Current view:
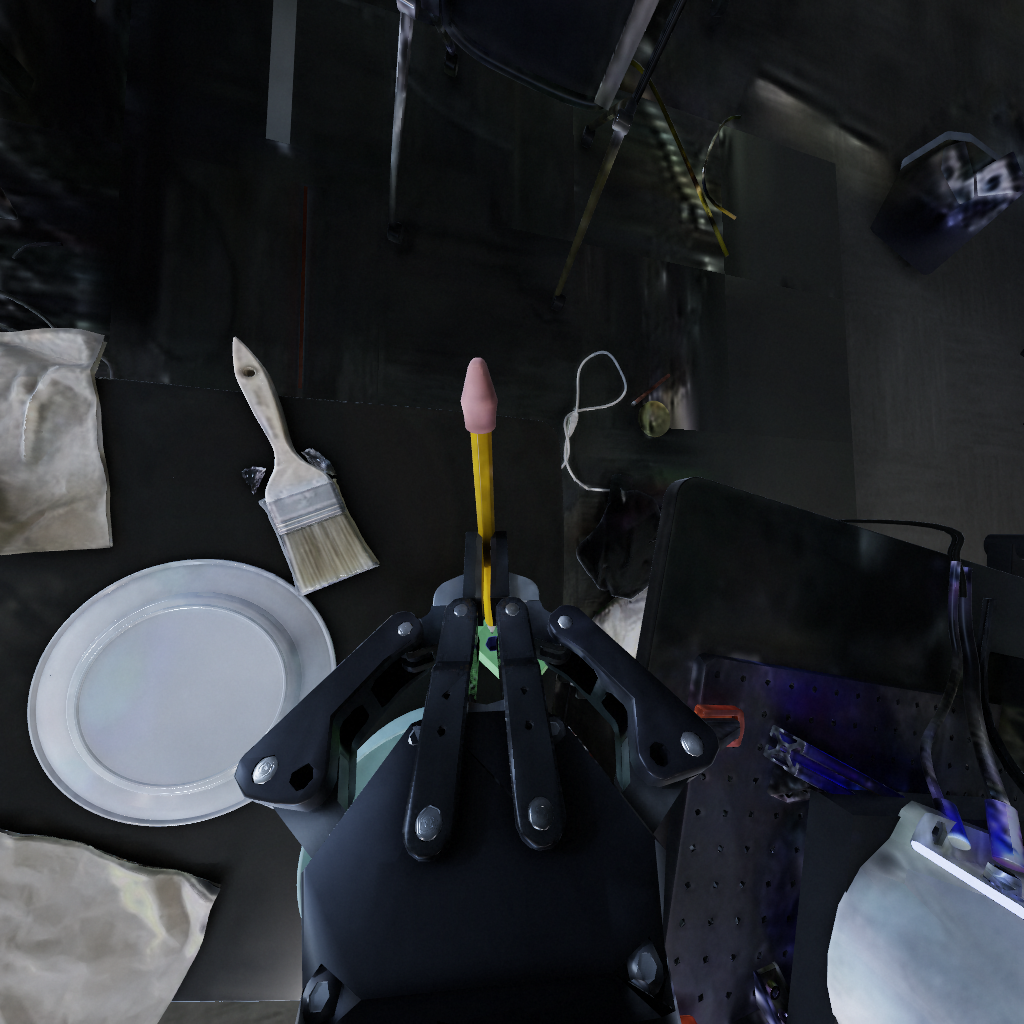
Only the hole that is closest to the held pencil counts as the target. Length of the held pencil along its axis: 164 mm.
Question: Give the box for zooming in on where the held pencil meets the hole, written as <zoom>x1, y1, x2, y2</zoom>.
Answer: <zoom>450, 580, 550, 680</zoom>
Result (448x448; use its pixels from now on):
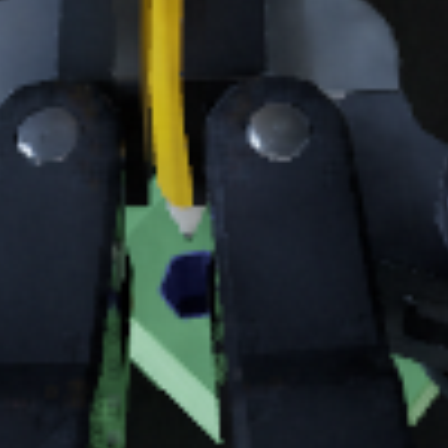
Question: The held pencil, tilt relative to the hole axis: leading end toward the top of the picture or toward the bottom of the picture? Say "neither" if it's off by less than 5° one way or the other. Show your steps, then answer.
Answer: Leading end at x=189, y=239
30 mm back along its center line: x=182, y=114
If it were straight, that would be at x=181, y=168
The difference has a component of 56.3 px toward the top of the picture
At about 7.87 px/mm, that's 56.3 / 7.87 = 7.2 mm
Its back end leans asin(7.2 / 30) = 14° that way, so its leading end points toward the bottom of the picture
Answer: down
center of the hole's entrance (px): x=194, y=284
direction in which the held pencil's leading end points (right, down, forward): [-0.01, 0.75, 0.66]
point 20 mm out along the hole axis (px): x=190, y=246
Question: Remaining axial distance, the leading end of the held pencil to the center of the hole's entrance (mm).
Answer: Hard to tell when looking along the axis: roughly 3 to 30 mm. A side view would settle it.
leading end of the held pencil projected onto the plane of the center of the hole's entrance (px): x=193, y=284
